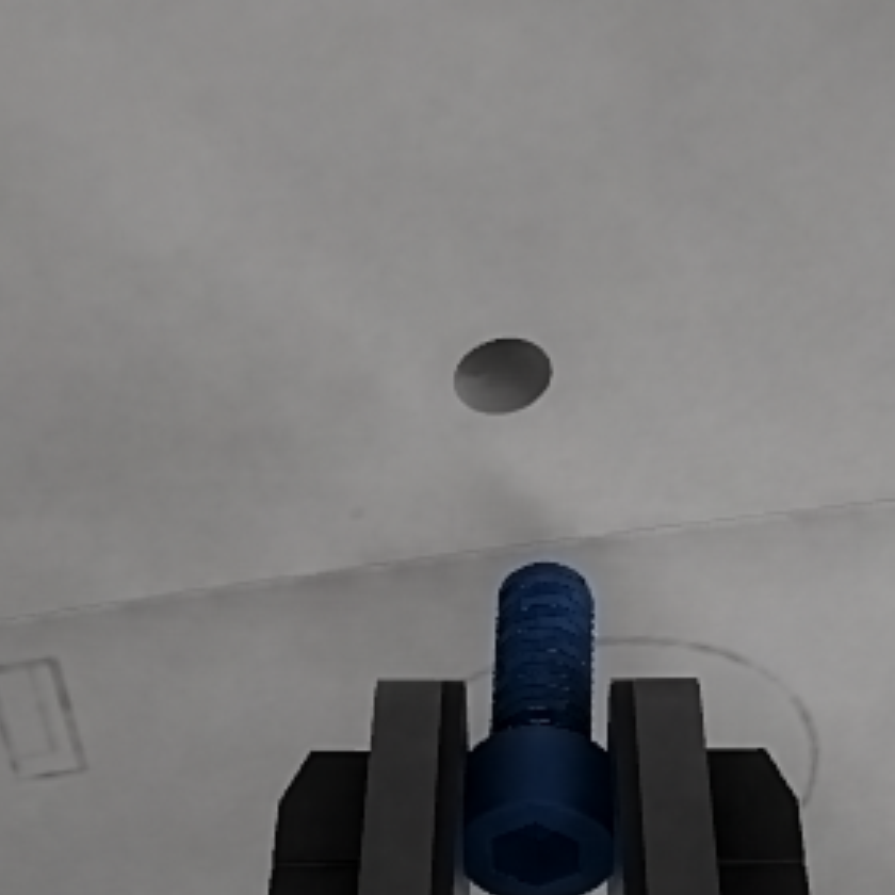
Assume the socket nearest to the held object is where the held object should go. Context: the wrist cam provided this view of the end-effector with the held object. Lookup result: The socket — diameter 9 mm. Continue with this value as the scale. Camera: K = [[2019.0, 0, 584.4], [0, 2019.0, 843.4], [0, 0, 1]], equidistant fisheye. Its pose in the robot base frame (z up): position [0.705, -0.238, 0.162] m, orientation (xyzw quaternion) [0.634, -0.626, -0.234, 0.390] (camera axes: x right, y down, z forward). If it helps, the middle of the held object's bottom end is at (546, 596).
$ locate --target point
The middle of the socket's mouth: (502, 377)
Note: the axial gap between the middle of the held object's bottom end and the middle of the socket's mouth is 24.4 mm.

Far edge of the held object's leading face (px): (554, 630)
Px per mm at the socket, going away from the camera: 8.2
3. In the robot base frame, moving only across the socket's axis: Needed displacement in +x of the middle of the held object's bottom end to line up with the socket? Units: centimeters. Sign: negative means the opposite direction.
0.42
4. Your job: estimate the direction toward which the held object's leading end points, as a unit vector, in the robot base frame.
[-0.01, -0.21, -0.98]
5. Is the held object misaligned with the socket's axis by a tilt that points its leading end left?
No
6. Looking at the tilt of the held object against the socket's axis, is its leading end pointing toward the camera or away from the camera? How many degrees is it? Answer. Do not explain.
3.7 deg away
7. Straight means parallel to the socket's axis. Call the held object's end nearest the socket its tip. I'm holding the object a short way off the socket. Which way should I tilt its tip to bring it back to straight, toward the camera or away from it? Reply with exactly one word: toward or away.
toward
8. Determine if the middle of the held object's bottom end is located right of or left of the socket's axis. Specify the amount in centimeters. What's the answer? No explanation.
0.11 cm left
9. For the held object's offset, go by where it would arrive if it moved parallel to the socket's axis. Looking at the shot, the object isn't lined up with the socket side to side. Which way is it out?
Left
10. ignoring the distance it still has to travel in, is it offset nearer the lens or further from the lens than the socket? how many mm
further from the lens, 4.1 mm
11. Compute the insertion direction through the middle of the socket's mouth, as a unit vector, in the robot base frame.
[0.00, 0.00, -1.00]
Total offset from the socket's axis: 0.42 cm
